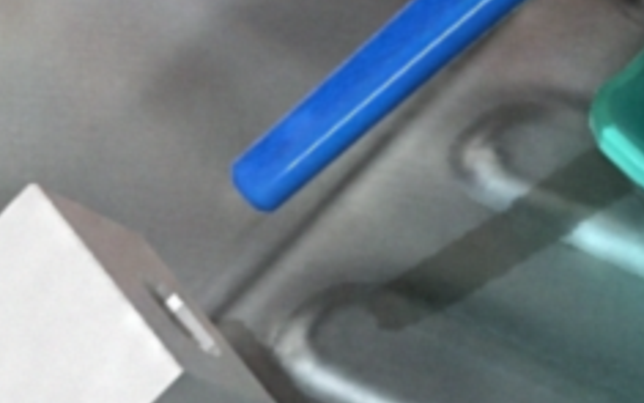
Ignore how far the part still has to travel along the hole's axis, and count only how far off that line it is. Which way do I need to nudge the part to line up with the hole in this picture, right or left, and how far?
Right, 5 mm

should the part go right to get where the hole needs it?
yes

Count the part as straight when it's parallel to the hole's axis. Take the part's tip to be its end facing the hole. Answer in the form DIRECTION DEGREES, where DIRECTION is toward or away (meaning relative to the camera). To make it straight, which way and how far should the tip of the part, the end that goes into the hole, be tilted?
away 6

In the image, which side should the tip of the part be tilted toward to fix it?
Right

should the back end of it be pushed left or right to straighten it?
left
